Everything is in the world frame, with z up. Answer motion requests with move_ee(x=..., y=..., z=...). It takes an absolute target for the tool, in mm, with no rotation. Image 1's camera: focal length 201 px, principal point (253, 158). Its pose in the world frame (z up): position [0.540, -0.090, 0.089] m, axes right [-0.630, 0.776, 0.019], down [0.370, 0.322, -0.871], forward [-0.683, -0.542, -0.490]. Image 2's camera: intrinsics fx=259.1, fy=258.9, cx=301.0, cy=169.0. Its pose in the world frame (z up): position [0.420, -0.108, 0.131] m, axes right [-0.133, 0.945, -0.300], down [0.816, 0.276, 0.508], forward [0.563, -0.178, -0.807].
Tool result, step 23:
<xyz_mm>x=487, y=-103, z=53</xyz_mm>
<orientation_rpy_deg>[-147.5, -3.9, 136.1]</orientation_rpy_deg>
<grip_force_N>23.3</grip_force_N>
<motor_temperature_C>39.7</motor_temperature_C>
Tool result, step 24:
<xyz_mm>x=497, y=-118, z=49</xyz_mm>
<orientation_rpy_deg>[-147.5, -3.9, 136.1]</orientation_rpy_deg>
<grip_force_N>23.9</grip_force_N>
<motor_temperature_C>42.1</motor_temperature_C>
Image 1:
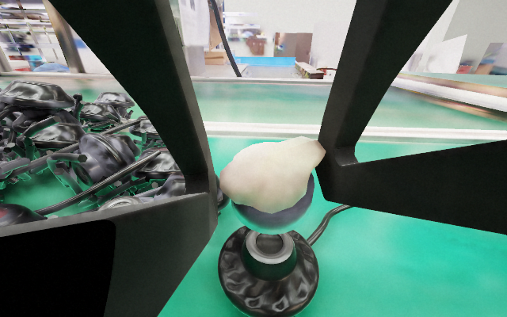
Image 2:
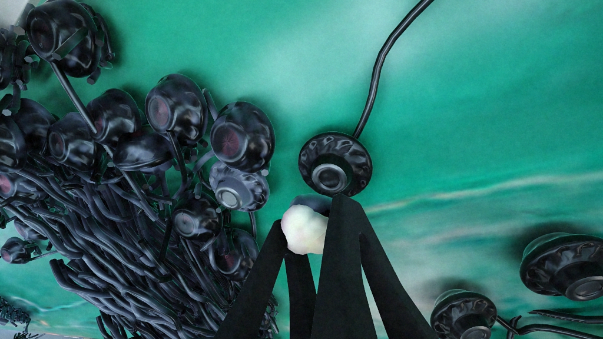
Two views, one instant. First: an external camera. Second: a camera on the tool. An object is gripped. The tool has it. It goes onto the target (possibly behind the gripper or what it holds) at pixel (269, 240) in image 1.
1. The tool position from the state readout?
x=497, y=-118, z=49
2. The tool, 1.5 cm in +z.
move_ee(x=497, y=-118, z=64)
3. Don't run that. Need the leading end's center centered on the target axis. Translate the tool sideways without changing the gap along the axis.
move_ee(x=495, y=-118, z=49)
